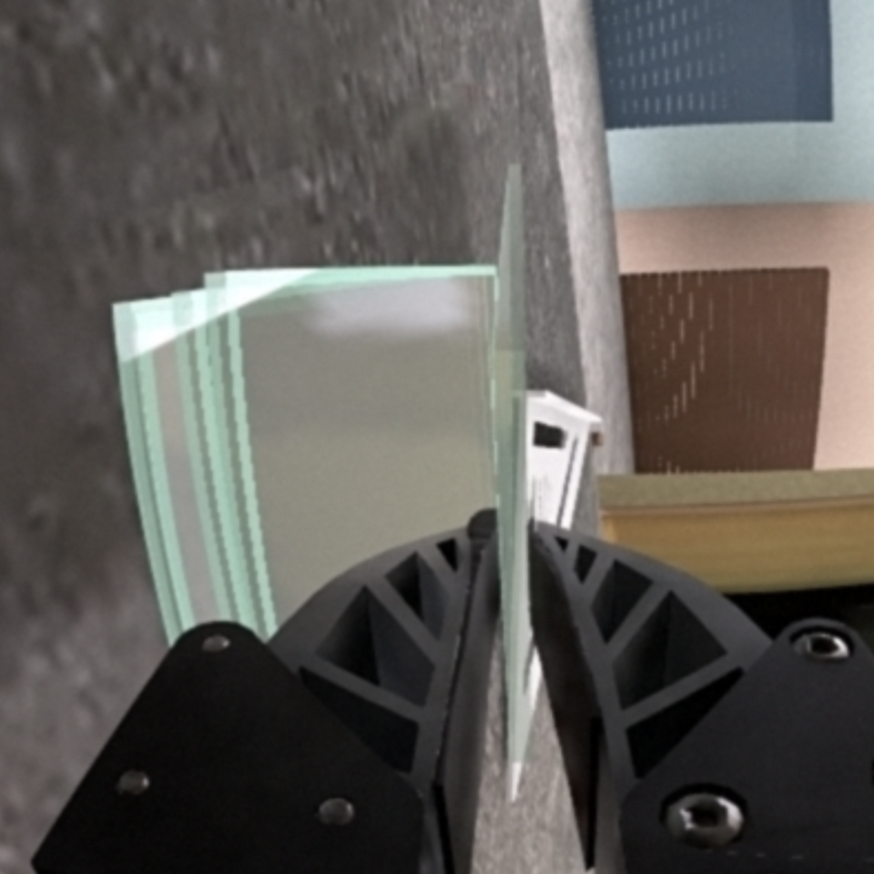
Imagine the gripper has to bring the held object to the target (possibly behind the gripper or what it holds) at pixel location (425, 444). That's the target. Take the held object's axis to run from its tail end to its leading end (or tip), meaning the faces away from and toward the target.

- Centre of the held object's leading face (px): (507, 390)
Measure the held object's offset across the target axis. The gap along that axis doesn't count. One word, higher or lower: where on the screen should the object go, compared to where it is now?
lower
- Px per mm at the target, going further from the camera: 1.4
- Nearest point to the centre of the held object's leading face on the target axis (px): (507, 444)
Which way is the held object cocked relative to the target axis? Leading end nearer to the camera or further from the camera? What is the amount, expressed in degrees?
13.4° nearer
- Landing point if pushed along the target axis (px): (424, 392)
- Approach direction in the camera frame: [-0.98, 0.03, 0.19]
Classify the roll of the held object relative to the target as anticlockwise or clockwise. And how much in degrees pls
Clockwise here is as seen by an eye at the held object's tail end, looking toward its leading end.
17.2° anticlockwise
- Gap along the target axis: 2.13 cm
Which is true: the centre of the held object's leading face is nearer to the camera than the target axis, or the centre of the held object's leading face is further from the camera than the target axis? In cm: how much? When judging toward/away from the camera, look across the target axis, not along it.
0.00 cm
